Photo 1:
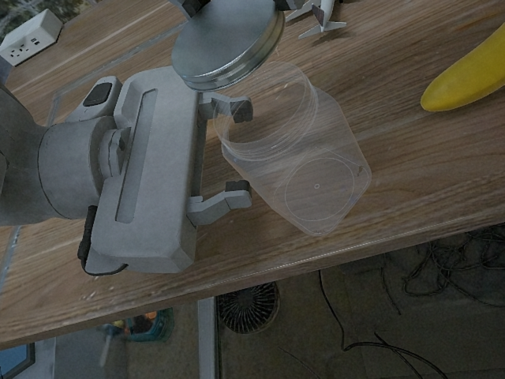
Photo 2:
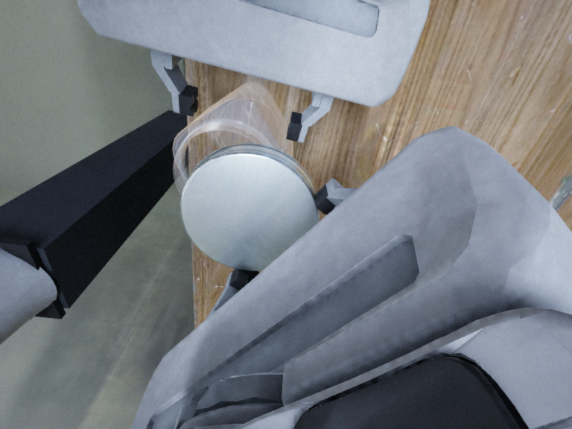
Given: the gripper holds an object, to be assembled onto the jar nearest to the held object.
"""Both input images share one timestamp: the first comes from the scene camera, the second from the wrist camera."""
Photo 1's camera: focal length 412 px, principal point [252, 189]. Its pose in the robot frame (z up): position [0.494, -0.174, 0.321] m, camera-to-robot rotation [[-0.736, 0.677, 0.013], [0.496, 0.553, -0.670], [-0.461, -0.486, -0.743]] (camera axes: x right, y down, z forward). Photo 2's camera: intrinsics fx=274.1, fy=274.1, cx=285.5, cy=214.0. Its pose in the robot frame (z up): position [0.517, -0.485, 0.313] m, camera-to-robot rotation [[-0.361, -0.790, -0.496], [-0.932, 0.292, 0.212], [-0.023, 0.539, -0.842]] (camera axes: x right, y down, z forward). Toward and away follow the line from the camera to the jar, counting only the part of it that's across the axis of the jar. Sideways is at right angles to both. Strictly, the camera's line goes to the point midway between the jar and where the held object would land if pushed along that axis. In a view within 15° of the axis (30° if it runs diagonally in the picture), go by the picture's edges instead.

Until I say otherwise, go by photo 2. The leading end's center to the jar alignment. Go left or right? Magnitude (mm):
23.8 mm left

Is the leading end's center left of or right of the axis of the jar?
Right
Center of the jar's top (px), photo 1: [257, 100]
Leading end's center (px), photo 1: [231, 45]
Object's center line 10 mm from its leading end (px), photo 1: [223, 34]
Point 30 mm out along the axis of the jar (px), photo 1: [237, 72]
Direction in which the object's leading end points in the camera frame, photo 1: [0.48, 0.48, 0.73]
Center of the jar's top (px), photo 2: [224, 180]
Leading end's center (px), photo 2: [252, 207]
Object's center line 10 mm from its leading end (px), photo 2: [250, 215]
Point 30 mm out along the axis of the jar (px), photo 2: [215, 200]
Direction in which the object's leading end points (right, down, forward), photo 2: [0.02, -0.52, 0.85]
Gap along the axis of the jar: 34.1 mm
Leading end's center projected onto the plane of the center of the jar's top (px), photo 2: [258, 183]
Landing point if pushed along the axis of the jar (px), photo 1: [253, 78]

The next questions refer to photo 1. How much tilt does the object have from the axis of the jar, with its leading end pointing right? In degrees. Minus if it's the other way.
1

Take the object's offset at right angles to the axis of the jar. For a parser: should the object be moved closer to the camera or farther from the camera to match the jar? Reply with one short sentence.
It should be moved closer to the camera.
